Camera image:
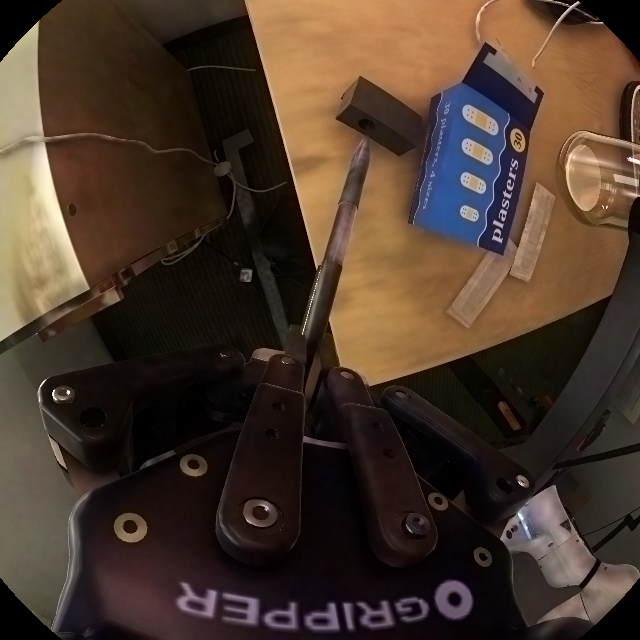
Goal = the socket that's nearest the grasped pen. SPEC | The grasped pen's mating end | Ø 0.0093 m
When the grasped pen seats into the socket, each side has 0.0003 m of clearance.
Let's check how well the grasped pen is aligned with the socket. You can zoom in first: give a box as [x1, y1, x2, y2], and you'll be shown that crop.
[300, 90, 400, 190]
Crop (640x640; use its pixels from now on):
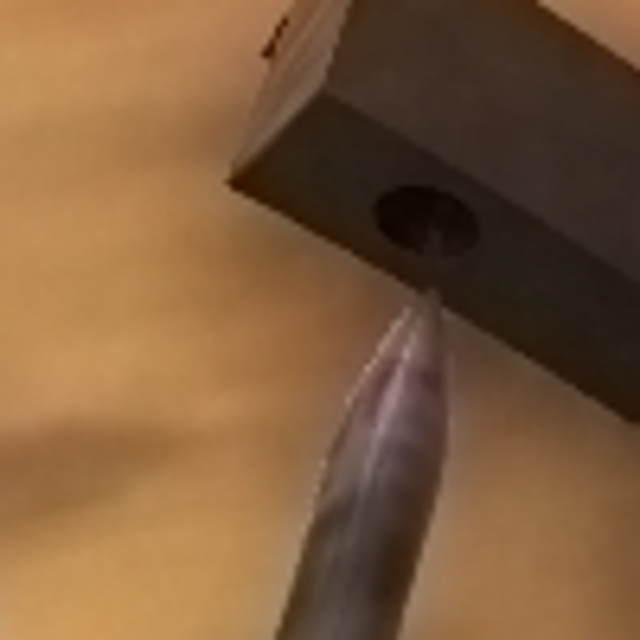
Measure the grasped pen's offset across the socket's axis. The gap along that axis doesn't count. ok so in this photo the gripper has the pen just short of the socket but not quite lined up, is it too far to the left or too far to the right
too far to the right
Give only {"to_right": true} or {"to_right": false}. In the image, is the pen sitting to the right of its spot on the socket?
{"to_right": true}
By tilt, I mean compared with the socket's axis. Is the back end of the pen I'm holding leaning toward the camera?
Yes.
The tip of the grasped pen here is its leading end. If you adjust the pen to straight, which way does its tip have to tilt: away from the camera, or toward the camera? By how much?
Toward the camera, 3 degrees
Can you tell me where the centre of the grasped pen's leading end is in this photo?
(432, 293)
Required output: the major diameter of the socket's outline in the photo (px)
110
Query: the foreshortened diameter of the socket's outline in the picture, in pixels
68
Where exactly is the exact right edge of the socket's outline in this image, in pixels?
(480, 236)
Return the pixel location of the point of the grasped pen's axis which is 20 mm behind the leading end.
(388, 451)
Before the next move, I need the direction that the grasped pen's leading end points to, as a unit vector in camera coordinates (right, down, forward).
[0.26, -0.96, 0.10]
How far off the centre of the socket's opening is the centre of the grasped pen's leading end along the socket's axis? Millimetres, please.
8.7 mm
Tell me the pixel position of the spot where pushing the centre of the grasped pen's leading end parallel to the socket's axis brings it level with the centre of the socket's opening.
(450, 229)
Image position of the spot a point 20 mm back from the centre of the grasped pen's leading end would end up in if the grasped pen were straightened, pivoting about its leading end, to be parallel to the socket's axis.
(388, 459)
